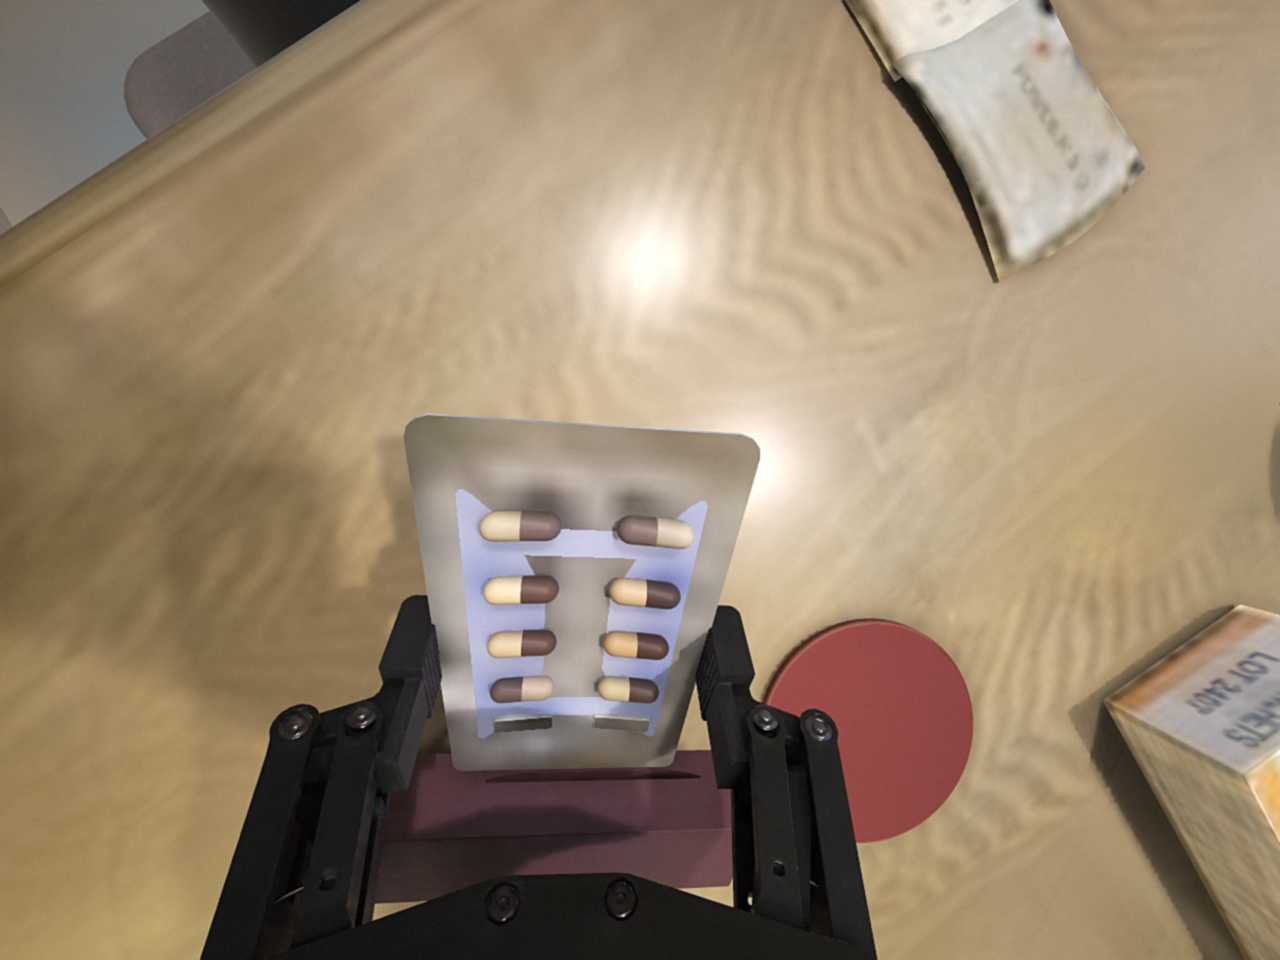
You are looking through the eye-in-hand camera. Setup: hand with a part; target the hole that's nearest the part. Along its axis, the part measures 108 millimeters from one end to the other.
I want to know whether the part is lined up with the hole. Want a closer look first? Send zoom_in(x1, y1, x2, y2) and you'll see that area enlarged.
zoom_in(220, 240, 880, 900)
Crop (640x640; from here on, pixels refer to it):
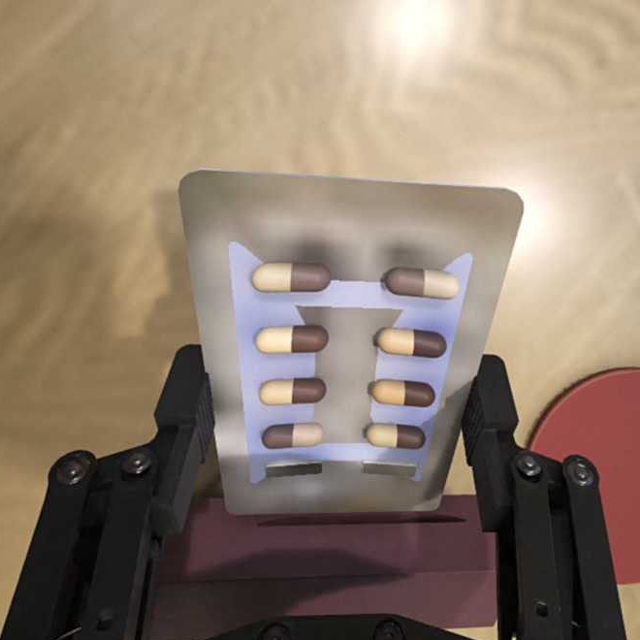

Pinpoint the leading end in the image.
(335, 512)

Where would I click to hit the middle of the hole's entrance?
(364, 519)

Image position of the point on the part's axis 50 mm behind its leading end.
(343, 400)

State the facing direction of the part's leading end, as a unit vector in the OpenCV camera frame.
[-0.12, 0.82, 0.56]

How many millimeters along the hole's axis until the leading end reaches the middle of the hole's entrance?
3.1 mm

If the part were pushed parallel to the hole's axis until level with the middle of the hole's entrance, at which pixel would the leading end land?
(334, 518)

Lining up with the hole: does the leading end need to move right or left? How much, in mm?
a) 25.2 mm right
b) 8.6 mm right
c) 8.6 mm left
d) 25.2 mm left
b

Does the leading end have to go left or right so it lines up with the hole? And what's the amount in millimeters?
Right, 8.6 mm

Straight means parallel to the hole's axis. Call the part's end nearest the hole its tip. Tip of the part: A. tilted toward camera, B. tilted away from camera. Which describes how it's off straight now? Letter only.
B

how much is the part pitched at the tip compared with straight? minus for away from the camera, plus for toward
-3.2°

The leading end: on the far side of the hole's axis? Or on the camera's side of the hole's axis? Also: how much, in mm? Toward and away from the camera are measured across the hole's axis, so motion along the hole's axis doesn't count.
Camera's side, 0.4 mm

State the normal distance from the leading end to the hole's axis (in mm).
8.6 mm
